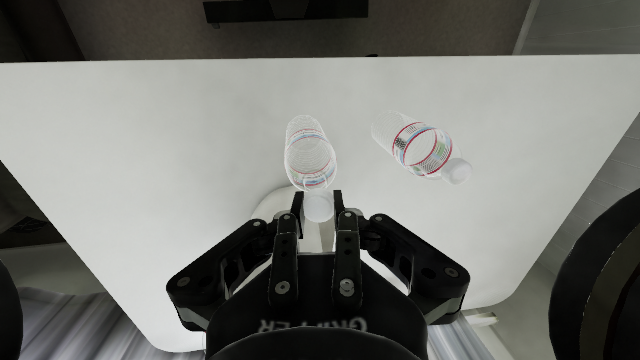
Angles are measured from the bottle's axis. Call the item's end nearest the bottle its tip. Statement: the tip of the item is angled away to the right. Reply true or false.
true

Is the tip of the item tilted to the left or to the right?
The tip is tilted to the right.

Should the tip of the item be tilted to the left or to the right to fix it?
The tip should be tilted to the left.
